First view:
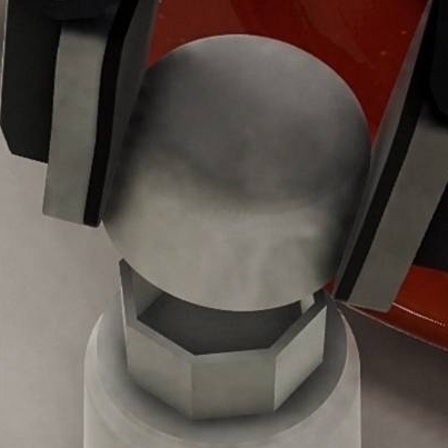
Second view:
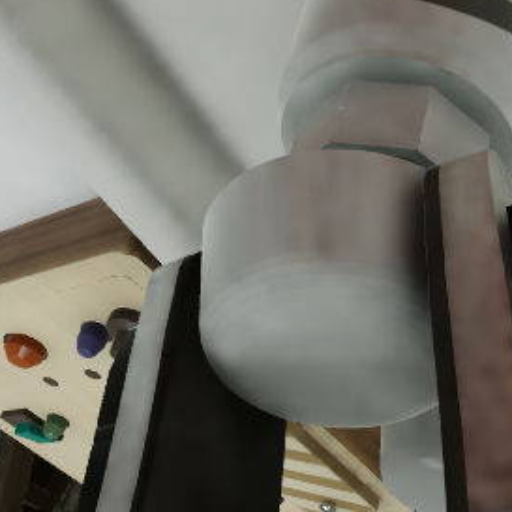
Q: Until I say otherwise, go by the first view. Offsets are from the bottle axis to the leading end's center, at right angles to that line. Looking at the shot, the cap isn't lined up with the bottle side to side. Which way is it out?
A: Right

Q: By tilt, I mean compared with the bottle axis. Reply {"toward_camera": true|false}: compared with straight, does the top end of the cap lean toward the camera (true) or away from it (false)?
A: {"toward_camera": true}

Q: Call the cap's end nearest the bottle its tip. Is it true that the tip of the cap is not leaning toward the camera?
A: Yes

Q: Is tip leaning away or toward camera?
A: away

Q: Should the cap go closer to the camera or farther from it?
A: Closer

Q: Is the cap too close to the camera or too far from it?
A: Too far

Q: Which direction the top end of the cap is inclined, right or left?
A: It is inclined to the right.

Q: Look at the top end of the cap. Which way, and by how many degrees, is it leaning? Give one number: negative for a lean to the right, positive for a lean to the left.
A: -8.9°
